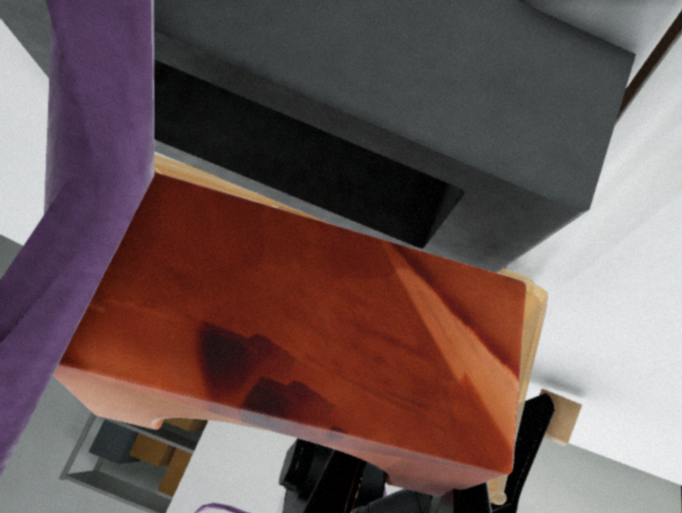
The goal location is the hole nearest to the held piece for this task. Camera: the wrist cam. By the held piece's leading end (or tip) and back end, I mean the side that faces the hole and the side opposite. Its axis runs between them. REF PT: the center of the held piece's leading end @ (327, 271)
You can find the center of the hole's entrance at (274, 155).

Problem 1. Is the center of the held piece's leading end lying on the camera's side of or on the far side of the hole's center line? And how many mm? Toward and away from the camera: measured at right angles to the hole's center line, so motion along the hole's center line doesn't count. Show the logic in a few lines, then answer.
Leading end at (327, 271), hole at (274, 155)
Gap along the axis ≈ 14.2 mm
Pushed straight in, it lands at (357, 199)
Its miss has a component of 3.0 px away from the camera
Scale that way ≈ 2.19 px/mm
Offset = 3.0 / 2.19 = 1.4 mm
Answer: 1.4 mm to the far side
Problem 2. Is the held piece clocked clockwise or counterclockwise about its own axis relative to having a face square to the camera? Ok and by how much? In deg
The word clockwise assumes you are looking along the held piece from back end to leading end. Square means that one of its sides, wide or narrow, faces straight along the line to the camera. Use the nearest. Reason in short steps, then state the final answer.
Across its leading end, its midline runs from (149, 221) to (491, 318)
Square to the camera, that would run from (149, 220) to (490, 318)
So it's rolled about 0°
Answer: 0°
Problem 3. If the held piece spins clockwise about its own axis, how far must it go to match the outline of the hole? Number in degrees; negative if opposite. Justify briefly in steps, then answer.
Across its leading end, its midline runs from (149, 221) to (491, 318)
Matched to the hole, that would run from (149, 222) to (491, 317)
So it's rolled about 1° clockwise
Answer: -1
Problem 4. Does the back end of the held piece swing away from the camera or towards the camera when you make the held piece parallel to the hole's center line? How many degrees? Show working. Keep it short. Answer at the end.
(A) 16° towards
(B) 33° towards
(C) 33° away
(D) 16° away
If it were straight, the held piece would be seen about 77° from end-on
It's seen about 61° from end-on
Its back end leans 77 - 61 = 16° towards the camera, so its leading end points away from the camera
Answer: D
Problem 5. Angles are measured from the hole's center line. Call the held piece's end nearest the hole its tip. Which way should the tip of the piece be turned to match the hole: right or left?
Right
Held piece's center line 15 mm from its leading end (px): (304, 352)
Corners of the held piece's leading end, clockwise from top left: (132, 162), (529, 280), (462, 347), (162, 264)
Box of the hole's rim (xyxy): [55, 17, 466, 249]
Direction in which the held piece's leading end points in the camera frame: [0.18, -0.86, 0.47]
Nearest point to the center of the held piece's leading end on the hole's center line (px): (239, 230)
